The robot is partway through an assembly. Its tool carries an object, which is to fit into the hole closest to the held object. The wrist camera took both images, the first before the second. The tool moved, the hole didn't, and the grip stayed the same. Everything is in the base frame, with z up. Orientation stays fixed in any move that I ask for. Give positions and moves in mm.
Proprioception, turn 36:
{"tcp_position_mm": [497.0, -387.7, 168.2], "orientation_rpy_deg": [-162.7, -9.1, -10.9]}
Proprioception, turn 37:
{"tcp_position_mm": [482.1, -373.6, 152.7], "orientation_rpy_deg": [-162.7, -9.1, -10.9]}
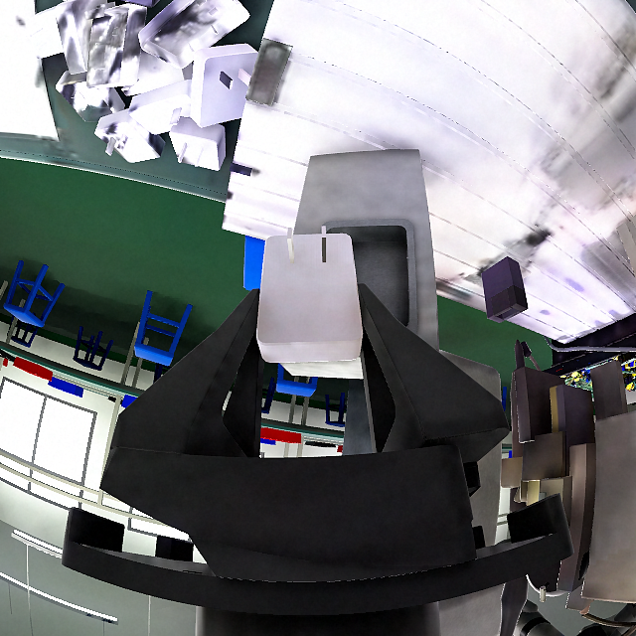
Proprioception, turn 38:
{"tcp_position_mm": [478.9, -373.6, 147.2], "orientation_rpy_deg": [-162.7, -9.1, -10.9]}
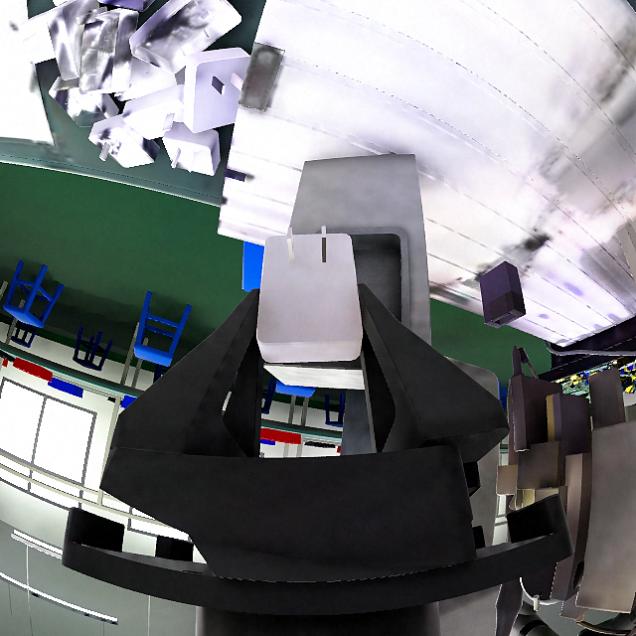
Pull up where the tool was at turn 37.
[482.1, -373.6, 152.7]
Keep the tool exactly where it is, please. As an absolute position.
[478.9, -373.6, 147.2]
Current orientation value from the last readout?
[-162.7, -9.1, -10.9]
